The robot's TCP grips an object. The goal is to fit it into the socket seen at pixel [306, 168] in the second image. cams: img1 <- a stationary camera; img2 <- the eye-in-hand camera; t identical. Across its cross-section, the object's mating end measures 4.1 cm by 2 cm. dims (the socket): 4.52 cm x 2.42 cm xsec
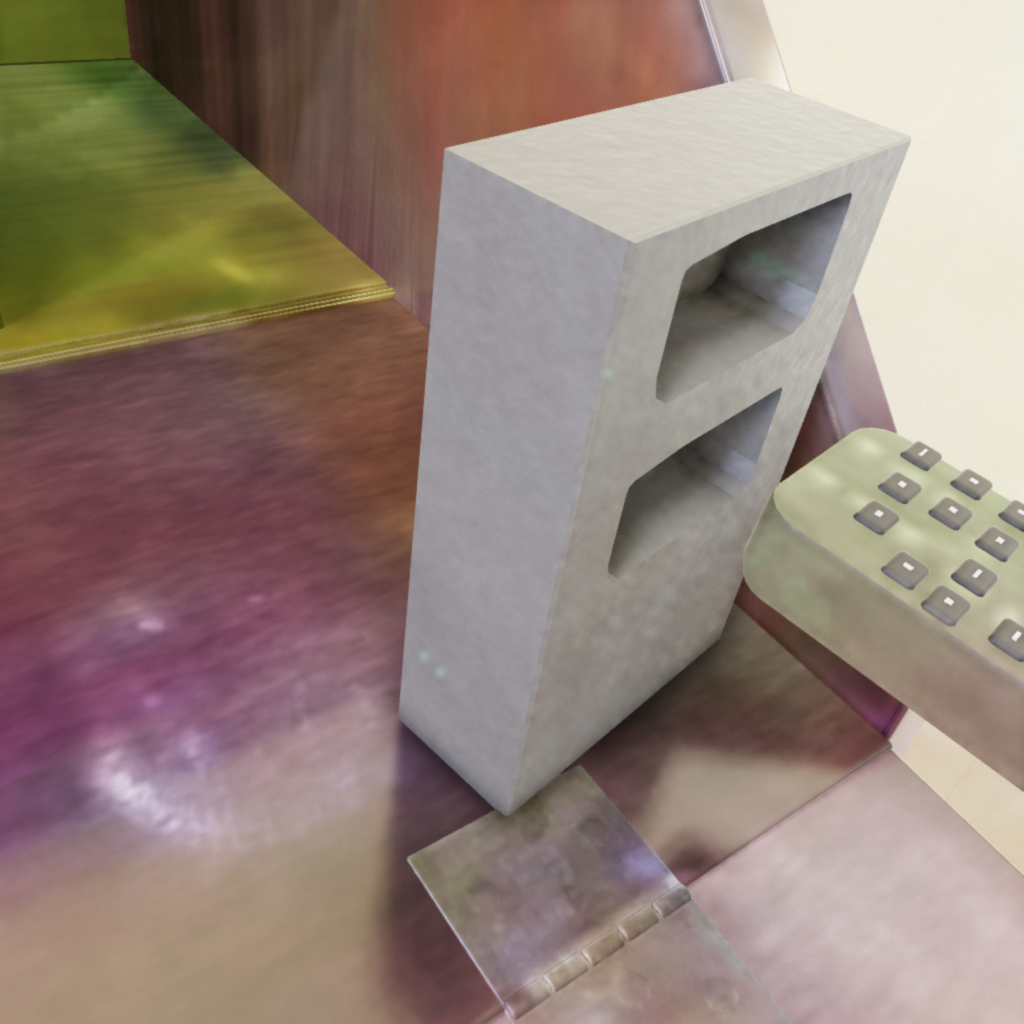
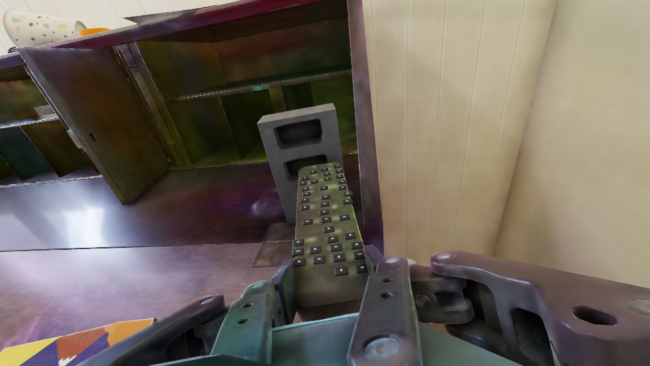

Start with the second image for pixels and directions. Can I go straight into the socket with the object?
Not yet. Tilt the object's back end 3.2° to the near side, pivoting on its leading end. Move the object 14.4 mm left. Then slide it straight in.
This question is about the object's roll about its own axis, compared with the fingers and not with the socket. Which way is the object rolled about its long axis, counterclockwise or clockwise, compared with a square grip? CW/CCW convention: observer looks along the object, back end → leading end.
Clockwise
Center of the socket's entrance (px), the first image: [696, 484]
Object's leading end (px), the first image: [798, 491]
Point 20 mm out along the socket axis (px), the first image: [793, 545]
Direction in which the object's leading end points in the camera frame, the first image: [-0.70, -0.56, 0.44]
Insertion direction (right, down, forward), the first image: [-0.71, -0.52, 0.47]
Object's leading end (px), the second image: [320, 171]
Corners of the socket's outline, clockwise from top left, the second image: [282, 161], [325, 153], [329, 174], [287, 182]
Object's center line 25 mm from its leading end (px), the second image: [322, 185]
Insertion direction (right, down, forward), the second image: [-0.06, -0.47, 0.88]
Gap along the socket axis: 12.5 mm
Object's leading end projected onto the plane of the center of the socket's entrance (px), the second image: [320, 166]
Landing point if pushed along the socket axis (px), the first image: [740, 457]
